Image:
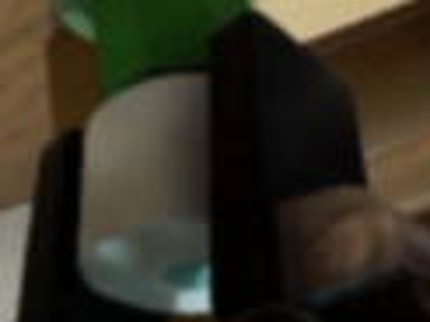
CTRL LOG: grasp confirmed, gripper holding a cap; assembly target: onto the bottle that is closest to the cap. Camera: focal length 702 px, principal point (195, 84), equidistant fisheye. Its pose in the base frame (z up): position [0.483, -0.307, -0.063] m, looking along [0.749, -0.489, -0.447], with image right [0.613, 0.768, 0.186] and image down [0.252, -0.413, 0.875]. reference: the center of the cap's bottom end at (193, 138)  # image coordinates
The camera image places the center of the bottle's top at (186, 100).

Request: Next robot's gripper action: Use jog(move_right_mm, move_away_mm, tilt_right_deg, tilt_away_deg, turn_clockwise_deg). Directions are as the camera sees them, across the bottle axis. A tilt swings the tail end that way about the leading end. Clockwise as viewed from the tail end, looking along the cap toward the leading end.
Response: jog(0.1, 0.3, 7, 12, 0)
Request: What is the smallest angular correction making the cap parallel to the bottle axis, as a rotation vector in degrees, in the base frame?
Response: [0, 14, 0]
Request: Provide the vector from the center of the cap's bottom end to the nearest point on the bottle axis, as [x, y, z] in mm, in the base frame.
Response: [0.3, -0.1, 0.0]
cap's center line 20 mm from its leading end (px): (198, 270)
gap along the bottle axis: 6 mm
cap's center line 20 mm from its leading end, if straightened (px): (221, 277)
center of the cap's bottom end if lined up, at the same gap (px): (194, 138)
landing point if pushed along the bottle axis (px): (185, 99)
